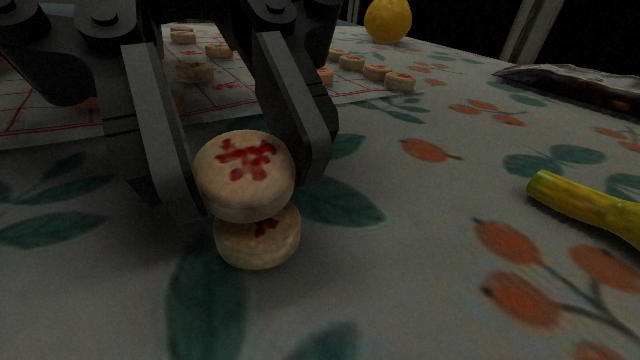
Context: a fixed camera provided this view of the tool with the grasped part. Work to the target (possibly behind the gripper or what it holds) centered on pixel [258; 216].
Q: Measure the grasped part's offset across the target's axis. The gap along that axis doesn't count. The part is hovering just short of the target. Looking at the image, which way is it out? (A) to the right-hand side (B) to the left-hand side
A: B
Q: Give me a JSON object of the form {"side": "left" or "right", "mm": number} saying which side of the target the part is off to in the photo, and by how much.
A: {"side": "left", "mm": 2.2}
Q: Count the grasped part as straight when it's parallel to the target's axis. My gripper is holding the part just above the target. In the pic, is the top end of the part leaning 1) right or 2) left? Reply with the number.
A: 2
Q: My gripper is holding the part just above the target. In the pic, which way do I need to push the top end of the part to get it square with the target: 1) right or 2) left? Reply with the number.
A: 1
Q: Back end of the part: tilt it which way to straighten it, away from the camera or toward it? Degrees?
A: Away from the camera, 17°
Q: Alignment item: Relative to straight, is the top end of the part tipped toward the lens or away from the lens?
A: The top end is tipped 17° toward the lens.
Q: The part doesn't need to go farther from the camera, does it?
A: No, it doesn't.
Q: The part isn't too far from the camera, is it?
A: Yes, it is.
